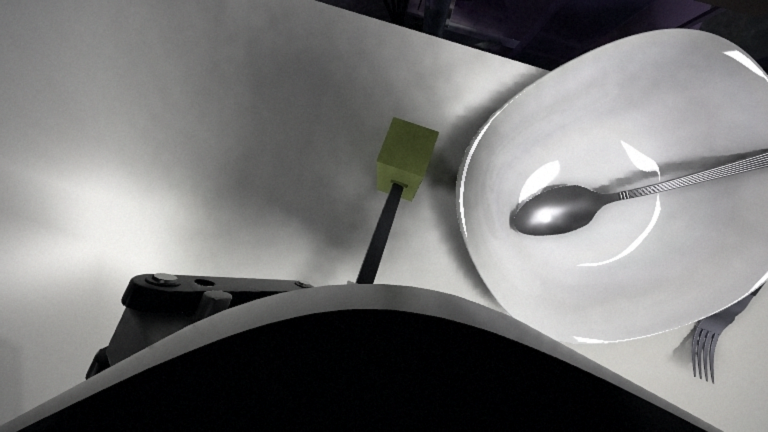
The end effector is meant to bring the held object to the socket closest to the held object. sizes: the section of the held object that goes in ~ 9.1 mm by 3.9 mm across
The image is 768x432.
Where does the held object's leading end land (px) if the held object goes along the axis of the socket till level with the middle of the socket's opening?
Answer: (399, 183)
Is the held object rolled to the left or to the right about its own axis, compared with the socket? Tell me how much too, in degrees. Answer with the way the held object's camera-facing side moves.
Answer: Can't tell exactly from this view: somewhere between 11° left and 27° right. A closer look or another angle would help.
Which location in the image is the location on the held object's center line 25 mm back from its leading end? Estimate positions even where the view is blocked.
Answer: (387, 215)
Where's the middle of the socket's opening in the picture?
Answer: (399, 183)
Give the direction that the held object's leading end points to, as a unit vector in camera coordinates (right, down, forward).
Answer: [0.32, -0.90, 0.30]
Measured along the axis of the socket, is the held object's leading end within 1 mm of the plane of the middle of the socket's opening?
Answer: yes
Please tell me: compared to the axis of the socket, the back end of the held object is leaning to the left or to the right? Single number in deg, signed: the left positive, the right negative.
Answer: 0
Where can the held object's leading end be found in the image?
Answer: (398, 184)
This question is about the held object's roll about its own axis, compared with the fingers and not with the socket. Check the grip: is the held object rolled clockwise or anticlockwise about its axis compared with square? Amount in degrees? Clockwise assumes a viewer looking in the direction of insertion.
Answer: Unclear from this view: probably between 19° clockwise and 18° anticlockwise. I'd look again from closer, or from another side.
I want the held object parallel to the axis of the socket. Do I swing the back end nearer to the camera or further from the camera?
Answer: further
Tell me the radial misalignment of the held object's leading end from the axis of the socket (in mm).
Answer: 0
